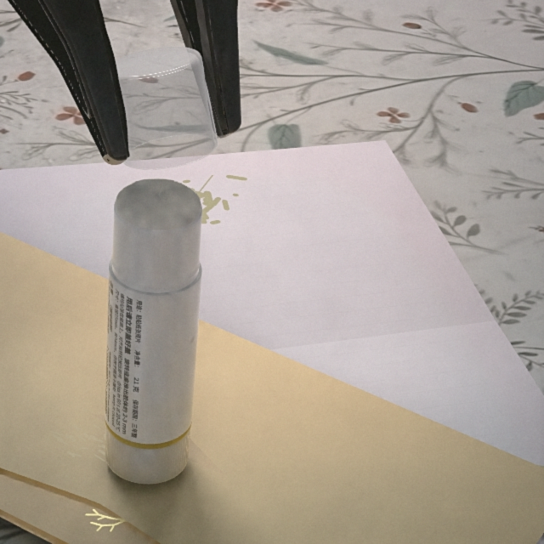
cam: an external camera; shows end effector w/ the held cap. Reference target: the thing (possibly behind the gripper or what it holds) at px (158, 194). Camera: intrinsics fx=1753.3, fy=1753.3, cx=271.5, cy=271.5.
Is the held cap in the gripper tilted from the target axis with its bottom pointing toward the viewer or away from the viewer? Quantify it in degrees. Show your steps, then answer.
If it were straight, the held cap would be seen about 58° from end-on
It's seen about 71° from end-on
Its upper end leans 71 - 58 = 13° away from the viewer, so its bottom points toward the viewer
Answer: 13° toward

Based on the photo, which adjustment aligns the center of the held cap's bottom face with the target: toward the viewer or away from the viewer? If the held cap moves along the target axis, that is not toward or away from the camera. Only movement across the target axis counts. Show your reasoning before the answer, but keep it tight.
Bottom at [169, 151], target at [158, 194]
Gap along the axis ≈ 7.9 mm
Pushed straight on, it lands at [168, 176]
Its miss has a component of 18.6 px away from the viewer
Scale that way ≈ 2.05 px/mm
Offset = 18.6 / 2.05 = 9.1 mm
Answer: toward

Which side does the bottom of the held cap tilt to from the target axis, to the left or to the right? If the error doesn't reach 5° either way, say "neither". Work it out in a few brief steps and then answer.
Bottom at [169, 151]
20 mm back along its center line: [156, 80]
If it were straight, that would be at [173, 86]
The difference has a component of 16.8 px to the left
At about 3.85 px/mm, that's 16.8 / 3.85 = 4.4 mm
Its upper end leans asin(4.4 / 20) = 13° that way, so its bottom points to the right
Answer: right

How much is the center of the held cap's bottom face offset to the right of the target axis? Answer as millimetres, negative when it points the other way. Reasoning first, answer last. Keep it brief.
Bottom at [169, 151], target at [158, 194]
Gap along the axis ≈ 7.9 mm
Pushed straight on, it lands at [168, 176]
Its miss has a component of 9.0 px to the right
Scale that way ≈ 3.76 px/mm
Offset = 9.0 / 3.76 = 2.4 mm
Answer: +2.4
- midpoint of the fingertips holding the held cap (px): [173, 140]
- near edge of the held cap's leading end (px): [166, 168]
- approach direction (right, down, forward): [-0.08, 0.81, 0.58]
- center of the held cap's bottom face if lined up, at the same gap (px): [160, 169]
